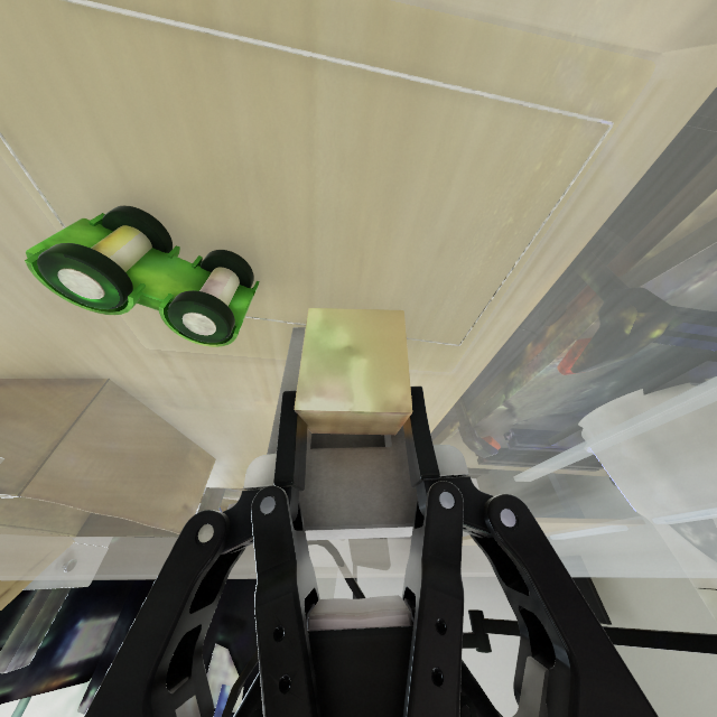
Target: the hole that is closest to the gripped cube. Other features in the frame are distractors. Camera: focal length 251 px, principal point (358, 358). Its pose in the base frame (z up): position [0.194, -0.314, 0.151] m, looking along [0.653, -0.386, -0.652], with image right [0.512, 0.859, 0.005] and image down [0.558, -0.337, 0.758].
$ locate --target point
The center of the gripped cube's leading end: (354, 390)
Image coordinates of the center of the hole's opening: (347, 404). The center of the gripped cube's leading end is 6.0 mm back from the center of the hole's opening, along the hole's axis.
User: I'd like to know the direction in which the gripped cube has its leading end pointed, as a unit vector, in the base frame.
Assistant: [0.83, -0.51, -0.23]
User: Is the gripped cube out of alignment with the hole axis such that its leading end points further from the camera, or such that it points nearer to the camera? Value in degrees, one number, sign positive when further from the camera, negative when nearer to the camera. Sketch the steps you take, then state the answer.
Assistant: If it were straight, the gripped cube would be seen about 33° from end-on
It's seen about 20° from end-on
Its back end leans 33 - 20 = 13° nearer to the camera, so its leading end points further from the camera
Answer: 13
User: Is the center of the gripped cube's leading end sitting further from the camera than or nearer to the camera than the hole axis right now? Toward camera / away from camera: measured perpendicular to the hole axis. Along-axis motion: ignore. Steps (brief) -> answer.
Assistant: Leading end at (354, 390), hole at (347, 404)
Gap along the axis ≈ 6.0 mm
Pushed straight in, it lands at (354, 396)
Its miss has a component of 8.6 px further from the camera
Scale that way ≈ 1.41 px/mm
Offset = 8.6 / 1.41 = 6.1 mm
Answer: further
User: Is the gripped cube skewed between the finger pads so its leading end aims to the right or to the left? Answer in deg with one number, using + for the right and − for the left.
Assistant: -1
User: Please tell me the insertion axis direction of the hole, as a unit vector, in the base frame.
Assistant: [0.85, -0.52, 0.00]
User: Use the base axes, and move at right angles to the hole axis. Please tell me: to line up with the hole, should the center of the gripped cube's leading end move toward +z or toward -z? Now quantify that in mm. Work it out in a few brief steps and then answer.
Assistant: Move to the right ≈ -4.8 mm, along [0.52, 0.85, -0.03]
Move further from the camera ≈ -6.1 mm, along [-0.02, -0.03, -1.00]
z: -4.8 × -0.03 + -6.1 × -1.0 = 6.2 mm
Answer: +z, 6.2 mm
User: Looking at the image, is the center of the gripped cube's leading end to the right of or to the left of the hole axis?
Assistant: right
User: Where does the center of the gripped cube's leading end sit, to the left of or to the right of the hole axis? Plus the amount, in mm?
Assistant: right, 4.8 mm
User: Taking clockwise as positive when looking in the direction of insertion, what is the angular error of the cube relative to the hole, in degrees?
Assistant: 3°
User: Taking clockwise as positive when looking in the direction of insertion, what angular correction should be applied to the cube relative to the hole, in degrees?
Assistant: -3°
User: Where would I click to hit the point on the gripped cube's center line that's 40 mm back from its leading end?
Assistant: (354, 360)
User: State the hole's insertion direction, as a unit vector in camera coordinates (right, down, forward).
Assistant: [-0.01, 0.65, 0.76]
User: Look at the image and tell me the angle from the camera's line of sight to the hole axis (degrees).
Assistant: 30°
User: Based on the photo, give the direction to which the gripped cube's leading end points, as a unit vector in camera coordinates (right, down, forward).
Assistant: [-0.01, 0.46, 0.89]
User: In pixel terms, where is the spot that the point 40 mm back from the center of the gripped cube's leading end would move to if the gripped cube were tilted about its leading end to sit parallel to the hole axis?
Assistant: (354, 345)
